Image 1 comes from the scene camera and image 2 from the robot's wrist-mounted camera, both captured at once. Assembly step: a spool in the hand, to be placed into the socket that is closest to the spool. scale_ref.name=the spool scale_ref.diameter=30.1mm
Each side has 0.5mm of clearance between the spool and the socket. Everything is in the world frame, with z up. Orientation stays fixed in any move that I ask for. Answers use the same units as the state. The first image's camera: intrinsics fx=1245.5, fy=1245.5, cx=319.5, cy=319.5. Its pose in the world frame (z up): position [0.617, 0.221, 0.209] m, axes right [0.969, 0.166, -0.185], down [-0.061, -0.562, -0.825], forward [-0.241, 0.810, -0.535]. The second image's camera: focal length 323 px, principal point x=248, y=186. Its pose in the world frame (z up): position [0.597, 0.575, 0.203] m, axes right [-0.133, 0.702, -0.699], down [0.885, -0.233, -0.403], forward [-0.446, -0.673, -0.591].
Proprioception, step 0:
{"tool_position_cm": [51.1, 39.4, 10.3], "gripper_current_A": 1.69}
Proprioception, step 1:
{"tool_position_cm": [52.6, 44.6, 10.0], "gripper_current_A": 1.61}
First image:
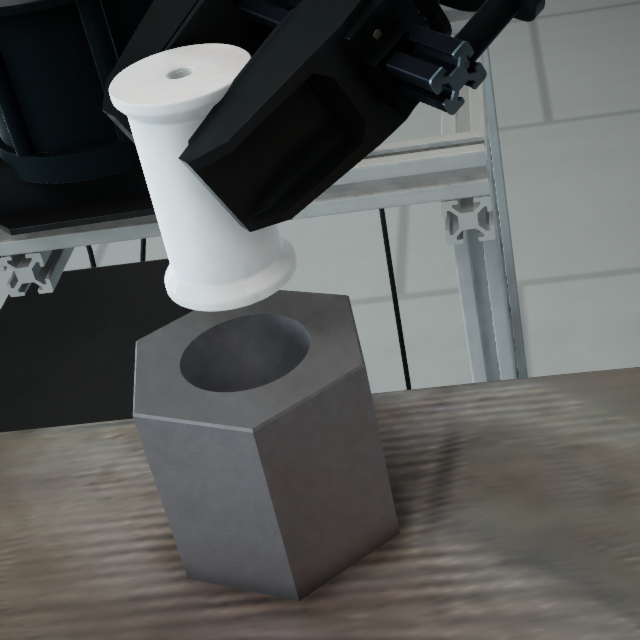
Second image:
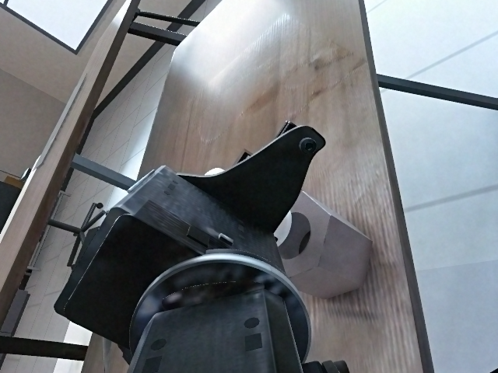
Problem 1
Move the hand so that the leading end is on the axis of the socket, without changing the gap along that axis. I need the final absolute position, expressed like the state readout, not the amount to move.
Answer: [52.5, 44.4, 10.0]
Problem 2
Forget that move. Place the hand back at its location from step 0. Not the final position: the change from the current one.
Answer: [-1.5, -5.2, 0.3]
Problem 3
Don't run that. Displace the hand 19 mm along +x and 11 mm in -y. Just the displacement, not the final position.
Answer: [1.9, -1.1, 0.0]
